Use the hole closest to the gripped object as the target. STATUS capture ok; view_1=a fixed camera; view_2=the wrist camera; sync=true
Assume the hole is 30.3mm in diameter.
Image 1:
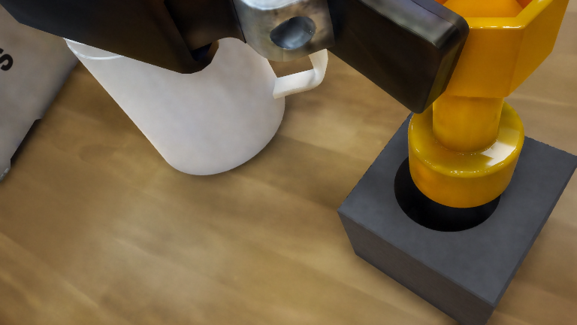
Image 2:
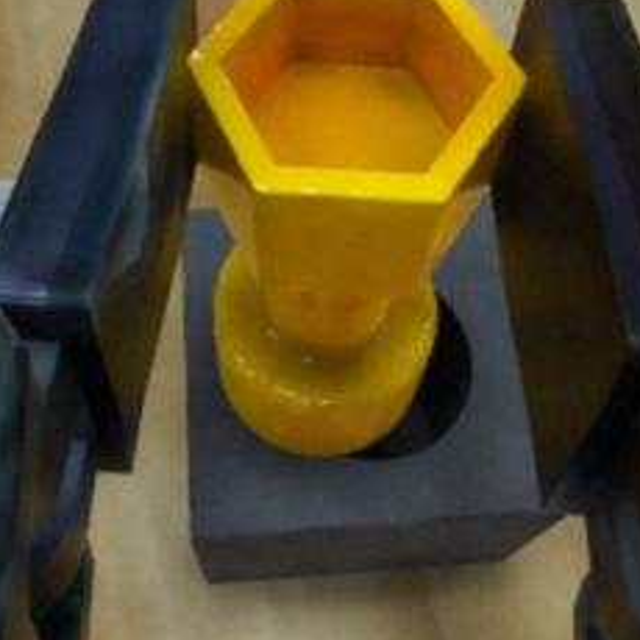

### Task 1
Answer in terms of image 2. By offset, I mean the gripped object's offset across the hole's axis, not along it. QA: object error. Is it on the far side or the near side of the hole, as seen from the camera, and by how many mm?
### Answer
Near side, 2.2 mm

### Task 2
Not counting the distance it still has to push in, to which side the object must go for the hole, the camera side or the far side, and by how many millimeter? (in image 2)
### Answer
To the far side, 2.2 mm.

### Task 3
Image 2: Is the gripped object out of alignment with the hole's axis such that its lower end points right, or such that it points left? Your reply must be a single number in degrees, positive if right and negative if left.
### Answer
0
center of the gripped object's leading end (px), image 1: (458, 166)
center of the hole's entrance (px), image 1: (445, 185)
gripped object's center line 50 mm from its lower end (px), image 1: (473, 46)
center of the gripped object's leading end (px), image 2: (317, 357)
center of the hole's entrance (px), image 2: (368, 355)
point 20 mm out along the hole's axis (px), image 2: (384, 299)
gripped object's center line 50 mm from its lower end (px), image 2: (341, 175)
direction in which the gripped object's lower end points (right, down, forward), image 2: [0.01, 0.55, 0.84]
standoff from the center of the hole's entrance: 0.3 mm
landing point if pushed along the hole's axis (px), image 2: (317, 358)
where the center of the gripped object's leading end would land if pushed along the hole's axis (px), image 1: (458, 166)

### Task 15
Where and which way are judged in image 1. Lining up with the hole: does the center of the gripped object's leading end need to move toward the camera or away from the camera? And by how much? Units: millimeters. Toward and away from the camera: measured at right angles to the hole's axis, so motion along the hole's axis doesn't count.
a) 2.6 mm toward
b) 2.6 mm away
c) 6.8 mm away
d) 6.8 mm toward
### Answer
d

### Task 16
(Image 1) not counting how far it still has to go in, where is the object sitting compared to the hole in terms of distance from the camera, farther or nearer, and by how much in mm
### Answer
farther, 6.8 mm
